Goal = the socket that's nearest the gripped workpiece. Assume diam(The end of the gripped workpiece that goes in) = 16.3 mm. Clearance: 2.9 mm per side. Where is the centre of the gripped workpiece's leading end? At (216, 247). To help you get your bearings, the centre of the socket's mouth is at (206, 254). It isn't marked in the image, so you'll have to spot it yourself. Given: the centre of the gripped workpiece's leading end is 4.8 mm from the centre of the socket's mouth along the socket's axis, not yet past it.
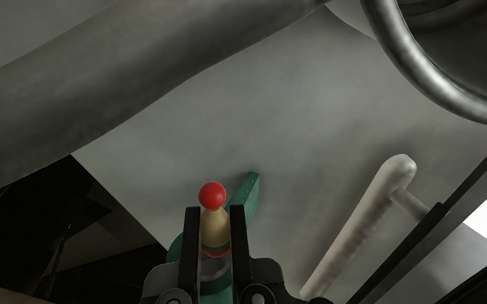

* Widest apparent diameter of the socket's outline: 46 px
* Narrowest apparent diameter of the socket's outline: 39 px
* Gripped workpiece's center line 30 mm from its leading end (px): (212, 204)
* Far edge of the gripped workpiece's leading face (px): (215, 236)
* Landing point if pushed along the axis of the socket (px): (217, 252)
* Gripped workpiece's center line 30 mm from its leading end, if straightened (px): (212, 206)
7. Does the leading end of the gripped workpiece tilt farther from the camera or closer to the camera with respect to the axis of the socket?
Closer
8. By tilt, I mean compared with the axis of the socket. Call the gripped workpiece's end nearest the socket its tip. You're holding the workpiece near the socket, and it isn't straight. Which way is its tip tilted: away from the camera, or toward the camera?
toward
